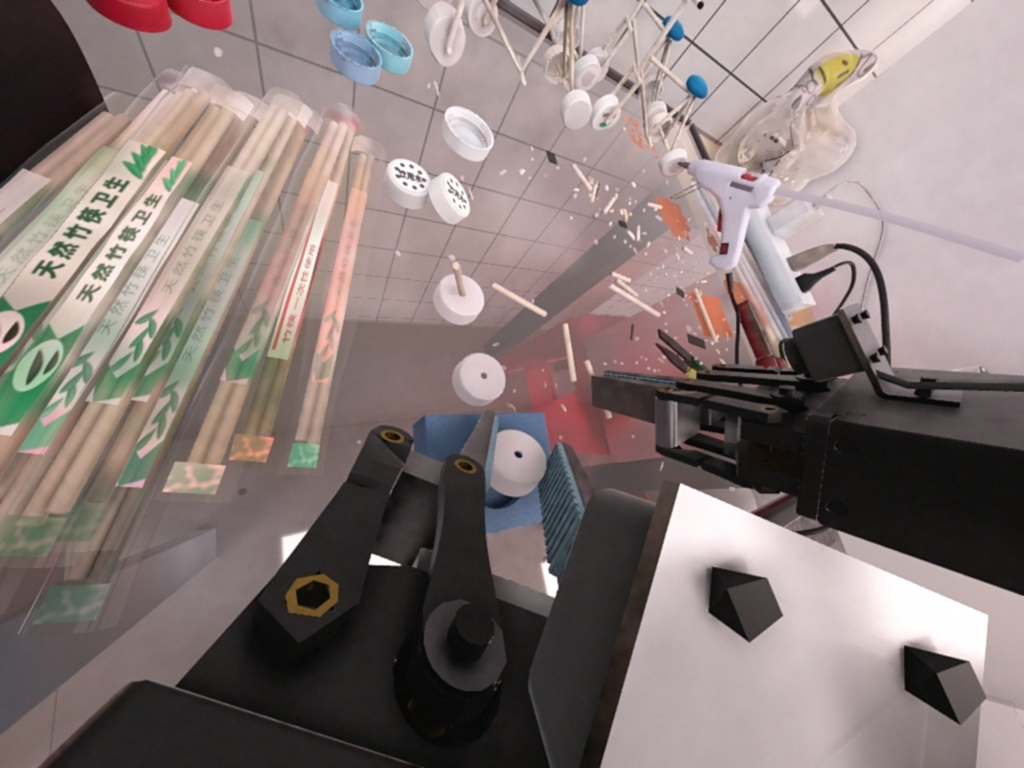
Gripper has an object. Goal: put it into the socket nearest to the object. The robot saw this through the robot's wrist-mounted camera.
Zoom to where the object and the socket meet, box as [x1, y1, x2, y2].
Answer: [420, 390, 580, 550]
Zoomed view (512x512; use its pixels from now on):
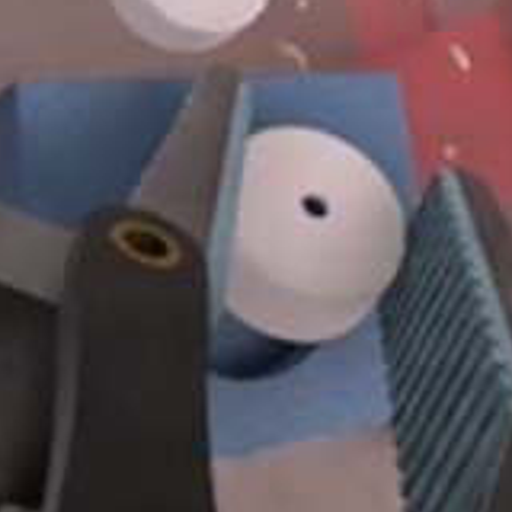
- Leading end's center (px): [287, 246]
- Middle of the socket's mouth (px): [249, 261]
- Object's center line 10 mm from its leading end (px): [312, 210]
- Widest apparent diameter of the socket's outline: 232 px
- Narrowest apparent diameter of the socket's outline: 200 px
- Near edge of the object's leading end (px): [198, 265]
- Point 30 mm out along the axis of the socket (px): [352, 239]
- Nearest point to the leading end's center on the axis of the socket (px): [269, 257]
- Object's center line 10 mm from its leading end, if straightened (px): [321, 239]
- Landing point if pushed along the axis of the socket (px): [267, 251]
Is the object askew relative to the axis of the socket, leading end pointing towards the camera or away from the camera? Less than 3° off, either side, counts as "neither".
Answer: neither
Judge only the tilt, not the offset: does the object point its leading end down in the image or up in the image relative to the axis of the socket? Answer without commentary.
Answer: Down
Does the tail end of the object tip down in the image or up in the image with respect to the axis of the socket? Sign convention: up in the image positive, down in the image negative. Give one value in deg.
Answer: 25
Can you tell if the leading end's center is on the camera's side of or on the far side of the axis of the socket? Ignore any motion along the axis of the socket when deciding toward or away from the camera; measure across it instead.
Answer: Far side
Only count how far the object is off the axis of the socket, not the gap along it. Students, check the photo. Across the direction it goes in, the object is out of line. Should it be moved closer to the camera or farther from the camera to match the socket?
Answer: Closer
